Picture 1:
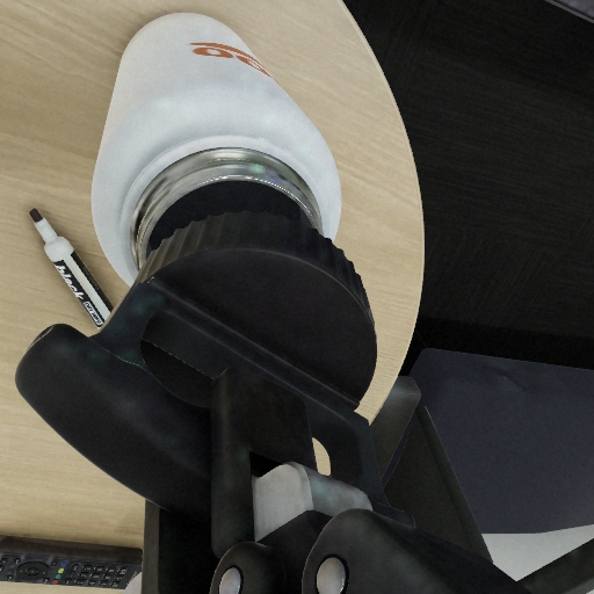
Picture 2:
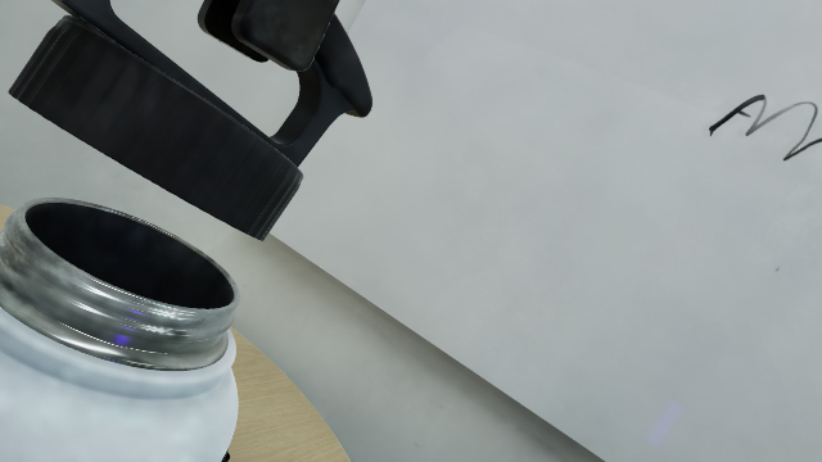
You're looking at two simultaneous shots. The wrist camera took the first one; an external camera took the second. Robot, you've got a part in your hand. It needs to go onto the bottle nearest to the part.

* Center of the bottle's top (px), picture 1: (235,262)
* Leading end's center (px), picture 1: (251,316)
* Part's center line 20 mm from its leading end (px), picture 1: (248,361)
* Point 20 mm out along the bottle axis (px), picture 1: (244,298)
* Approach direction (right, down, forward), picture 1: [-0.22, -0.55, 0.81]
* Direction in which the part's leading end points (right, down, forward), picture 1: [-0.03, -0.55, 0.83]
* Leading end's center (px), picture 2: (146,173)
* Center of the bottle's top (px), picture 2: (140,251)
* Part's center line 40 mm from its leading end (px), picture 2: (231,45)
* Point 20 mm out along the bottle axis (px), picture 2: (176,185)
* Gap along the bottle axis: 19.1 mm
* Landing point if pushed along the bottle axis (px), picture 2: (112,238)
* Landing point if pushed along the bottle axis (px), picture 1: (242,282)

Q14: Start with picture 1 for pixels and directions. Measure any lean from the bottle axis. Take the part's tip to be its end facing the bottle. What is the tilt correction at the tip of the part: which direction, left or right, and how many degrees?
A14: Left, 11°

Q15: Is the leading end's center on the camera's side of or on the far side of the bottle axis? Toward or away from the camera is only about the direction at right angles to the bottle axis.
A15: Far side

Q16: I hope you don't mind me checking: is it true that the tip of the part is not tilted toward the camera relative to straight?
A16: Yes

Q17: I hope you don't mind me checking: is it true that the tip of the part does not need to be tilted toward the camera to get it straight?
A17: No
